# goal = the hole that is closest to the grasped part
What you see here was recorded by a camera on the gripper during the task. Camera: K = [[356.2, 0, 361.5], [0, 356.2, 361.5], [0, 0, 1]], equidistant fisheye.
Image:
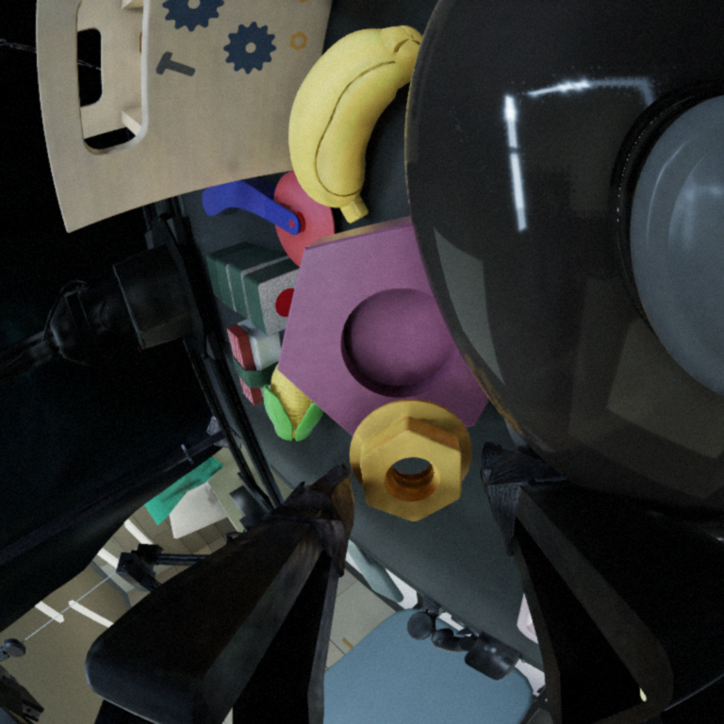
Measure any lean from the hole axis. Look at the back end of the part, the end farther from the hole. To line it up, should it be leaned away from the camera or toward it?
Away
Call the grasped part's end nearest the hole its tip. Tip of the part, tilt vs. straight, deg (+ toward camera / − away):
-11°
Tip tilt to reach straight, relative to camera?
11° toward the camera.
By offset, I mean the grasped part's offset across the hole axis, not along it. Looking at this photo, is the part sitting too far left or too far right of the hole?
It's sitting too far right.
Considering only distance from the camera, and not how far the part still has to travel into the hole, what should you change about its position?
Move it closer to the camera
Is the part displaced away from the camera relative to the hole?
Yes
